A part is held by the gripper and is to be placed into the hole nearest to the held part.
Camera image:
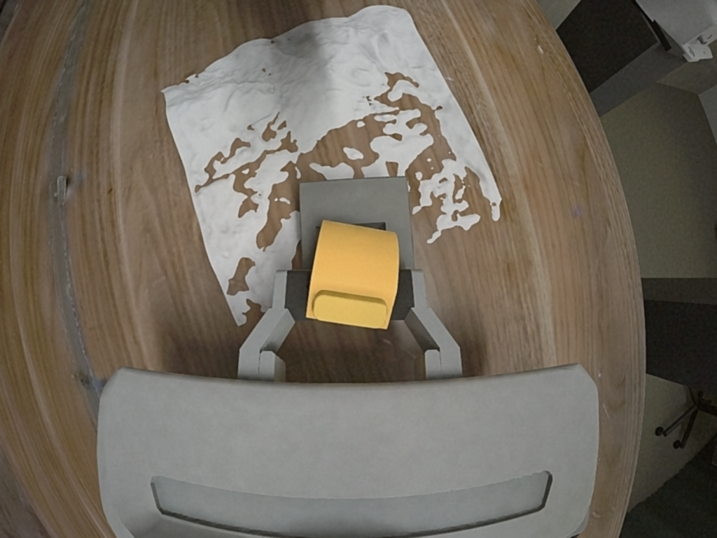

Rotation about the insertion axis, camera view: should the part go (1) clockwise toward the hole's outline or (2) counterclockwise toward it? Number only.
2
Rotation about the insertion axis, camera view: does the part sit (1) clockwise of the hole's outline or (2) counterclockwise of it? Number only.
1
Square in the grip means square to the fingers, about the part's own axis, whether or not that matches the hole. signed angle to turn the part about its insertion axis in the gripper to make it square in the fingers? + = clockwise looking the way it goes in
-10°
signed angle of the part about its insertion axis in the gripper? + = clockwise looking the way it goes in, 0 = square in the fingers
+10°
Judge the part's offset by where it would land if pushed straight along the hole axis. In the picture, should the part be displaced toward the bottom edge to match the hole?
No
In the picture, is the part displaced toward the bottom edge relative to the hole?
Yes
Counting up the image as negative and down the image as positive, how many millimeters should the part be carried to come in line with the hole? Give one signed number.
-1 mm
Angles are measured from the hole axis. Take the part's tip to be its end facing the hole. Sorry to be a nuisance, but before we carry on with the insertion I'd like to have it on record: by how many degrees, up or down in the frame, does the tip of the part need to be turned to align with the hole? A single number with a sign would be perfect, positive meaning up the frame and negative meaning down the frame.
-23°
